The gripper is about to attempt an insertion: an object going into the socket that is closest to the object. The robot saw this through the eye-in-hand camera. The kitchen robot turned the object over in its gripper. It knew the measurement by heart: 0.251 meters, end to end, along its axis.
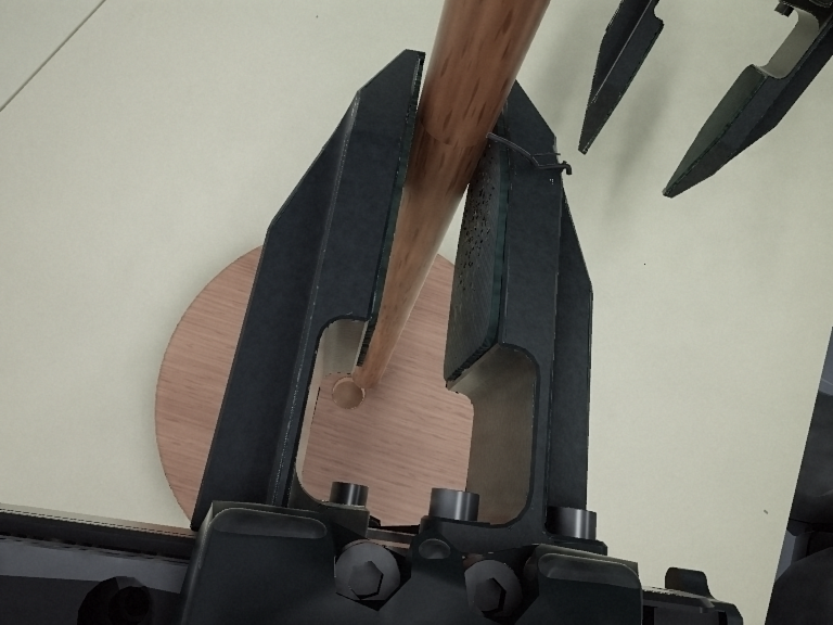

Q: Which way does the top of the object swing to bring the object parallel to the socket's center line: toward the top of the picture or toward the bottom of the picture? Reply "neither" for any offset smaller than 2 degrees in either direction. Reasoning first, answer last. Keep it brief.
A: Leading end at (366, 374)
50 mm back along its center line: (380, 333)
If it were straight, that would be at (376, 345)
The difference has a component of 12.0 px toward the top of the picture
At about 3.08 px/mm, that's 12.0 / 3.08 = 3.9 mm
Its top leans asin(3.9 / 50) = 4° that way, so its leading end points toward the bottom of the picture
=> Down
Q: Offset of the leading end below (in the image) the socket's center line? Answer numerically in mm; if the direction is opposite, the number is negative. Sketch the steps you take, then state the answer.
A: Leading end at (366, 374), socket at (348, 392)
Gap along the axis ≈ 1.5 mm
Pushed straight in, it lands at (366, 375)
Its miss has a component of 17.5 px toward the top of the picture
Scale that way ≈ 2.49 px/mm
Offset = 17.5 / 2.49 = 7.0 mm
=> -7.0
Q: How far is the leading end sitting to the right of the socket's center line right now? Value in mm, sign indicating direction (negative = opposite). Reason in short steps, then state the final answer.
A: Leading end at (366, 374), socket at (348, 392)
Gap along the axis ≈ 1.5 mm
Pushed straight in, it lands at (366, 375)
Its miss has a component of 16.7 px to the right
Scale that way ≈ 2.52 px/mm
Offset = 16.7 / 2.52 = 6.6 mm
=> 6.6
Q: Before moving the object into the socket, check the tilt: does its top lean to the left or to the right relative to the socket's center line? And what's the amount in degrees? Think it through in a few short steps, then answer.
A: Leading end at (366, 374)
50 mm back along its center line: (380, 333)
If it were straight, that would be at (376, 345)
The difference has a component of 3.8 px to the right
At about 3.16 px/mm, that's 3.8 / 3.16 = 1.2 mm
Its top leans asin(1.2 / 50) = 1° that way, so its leading end points to the left
=> Right, 1 degree
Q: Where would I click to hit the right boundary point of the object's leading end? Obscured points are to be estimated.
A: (381, 375)
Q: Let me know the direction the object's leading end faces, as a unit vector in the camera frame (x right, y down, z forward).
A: [-0.17, 0.36, 0.92]
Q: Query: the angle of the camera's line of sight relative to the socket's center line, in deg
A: 9 degrees
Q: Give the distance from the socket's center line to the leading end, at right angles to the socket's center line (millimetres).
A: 9.7 mm
